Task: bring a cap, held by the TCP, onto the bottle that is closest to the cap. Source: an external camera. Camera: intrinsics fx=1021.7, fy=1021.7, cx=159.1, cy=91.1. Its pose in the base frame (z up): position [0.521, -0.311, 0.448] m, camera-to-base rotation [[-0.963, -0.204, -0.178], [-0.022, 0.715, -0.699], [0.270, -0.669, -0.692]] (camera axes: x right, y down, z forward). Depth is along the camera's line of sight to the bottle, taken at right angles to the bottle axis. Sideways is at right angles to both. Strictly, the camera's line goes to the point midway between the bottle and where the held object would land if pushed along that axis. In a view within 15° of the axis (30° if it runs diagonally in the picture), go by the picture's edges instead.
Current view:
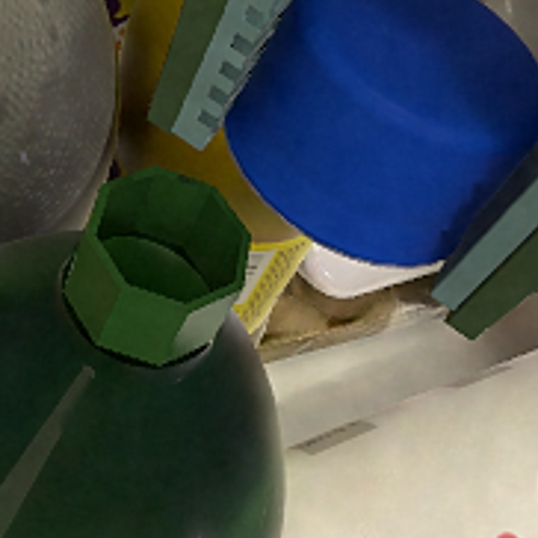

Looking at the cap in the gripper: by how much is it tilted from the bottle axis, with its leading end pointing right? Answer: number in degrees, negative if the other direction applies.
-1.7

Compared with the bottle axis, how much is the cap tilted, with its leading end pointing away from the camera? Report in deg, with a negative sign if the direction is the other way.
-4.3

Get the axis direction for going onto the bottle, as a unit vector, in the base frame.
[0.00, 0.00, -1.00]

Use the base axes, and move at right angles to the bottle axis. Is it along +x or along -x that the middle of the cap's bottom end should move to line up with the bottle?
+x

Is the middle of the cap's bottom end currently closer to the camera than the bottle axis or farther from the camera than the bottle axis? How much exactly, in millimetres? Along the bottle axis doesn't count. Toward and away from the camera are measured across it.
closer, 4 mm

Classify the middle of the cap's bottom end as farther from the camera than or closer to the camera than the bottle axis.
closer

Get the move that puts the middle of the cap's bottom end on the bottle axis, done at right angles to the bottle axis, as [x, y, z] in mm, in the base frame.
[11.7, -10.3, 0.0]
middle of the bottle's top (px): [170, 235]
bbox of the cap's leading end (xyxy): [222, 59, 474, 269]
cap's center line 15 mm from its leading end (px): [413, 62]
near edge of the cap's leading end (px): [311, 241]
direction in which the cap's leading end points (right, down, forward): [-0.33, 0.69, 0.64]
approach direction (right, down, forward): [-0.27, 0.67, 0.69]
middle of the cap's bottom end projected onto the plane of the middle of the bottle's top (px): [251, 311]
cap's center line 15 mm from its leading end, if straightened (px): [407, 65]
